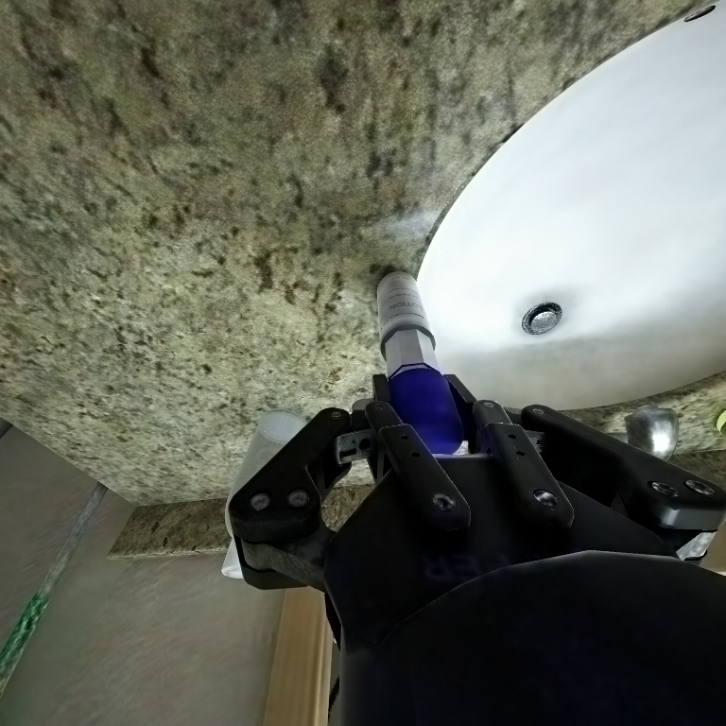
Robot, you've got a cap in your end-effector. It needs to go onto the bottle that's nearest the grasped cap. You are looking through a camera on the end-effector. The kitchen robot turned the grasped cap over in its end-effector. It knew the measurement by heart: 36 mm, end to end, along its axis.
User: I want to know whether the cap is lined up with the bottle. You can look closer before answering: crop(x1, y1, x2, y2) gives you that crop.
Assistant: crop(350, 350, 490, 490)
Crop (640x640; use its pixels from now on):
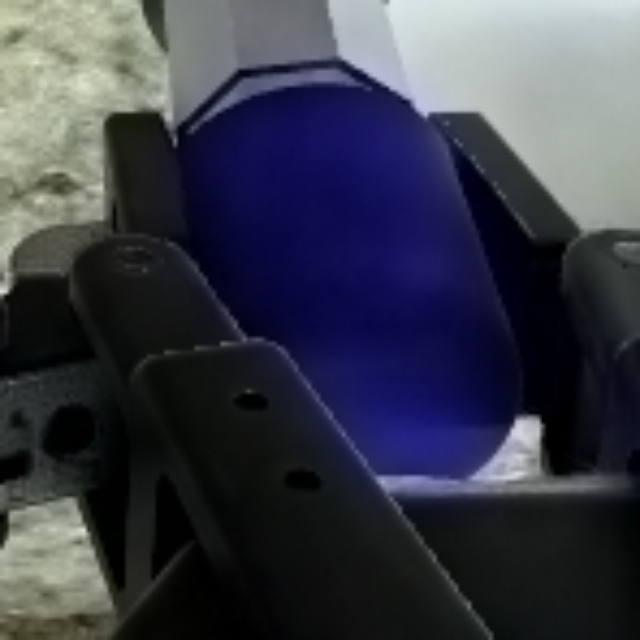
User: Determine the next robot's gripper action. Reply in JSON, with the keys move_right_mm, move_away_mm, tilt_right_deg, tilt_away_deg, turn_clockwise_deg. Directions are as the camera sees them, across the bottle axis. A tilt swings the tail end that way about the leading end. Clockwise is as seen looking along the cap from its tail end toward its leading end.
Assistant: {"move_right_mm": 0.0, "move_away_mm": -4.7, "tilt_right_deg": -1, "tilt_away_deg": 1, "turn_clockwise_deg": 0}
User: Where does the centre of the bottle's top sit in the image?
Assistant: [295, 153]
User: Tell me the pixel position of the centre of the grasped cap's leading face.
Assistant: [304, 197]
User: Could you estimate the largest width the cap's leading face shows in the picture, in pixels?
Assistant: 298
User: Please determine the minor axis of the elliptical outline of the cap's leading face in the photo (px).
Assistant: 209
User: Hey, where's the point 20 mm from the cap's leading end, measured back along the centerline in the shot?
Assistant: [333, 324]
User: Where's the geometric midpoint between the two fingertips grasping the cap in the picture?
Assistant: [285, 179]
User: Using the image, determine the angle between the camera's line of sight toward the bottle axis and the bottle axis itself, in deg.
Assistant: 44
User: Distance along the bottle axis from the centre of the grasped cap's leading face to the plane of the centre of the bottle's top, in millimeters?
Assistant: 3.0 mm
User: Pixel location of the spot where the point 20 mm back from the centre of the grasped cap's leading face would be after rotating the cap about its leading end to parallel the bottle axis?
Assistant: [329, 326]
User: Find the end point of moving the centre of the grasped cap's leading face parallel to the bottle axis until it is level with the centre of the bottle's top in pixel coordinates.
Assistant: [300, 180]
